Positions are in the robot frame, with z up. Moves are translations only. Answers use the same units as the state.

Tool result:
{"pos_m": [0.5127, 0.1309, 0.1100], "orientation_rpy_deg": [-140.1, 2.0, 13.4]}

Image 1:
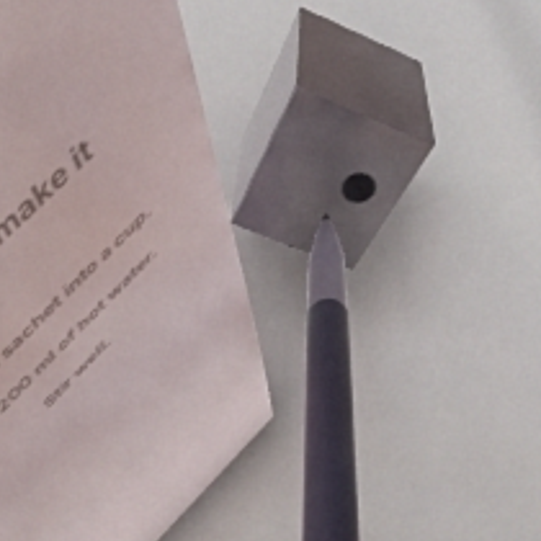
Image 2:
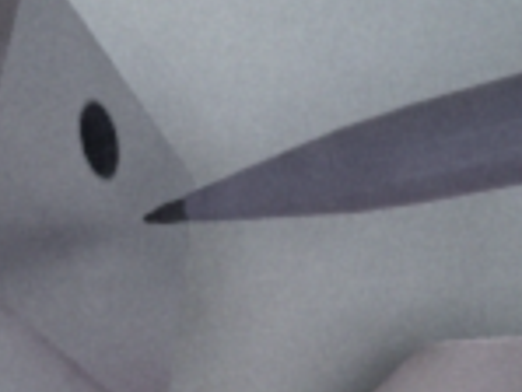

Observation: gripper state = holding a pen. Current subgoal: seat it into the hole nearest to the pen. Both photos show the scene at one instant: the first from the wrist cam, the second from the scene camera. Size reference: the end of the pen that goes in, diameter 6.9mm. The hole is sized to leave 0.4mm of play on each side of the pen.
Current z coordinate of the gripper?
0.1100
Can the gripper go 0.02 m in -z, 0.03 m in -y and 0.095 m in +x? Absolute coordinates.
[0.6077, 0.1009, 0.0900]
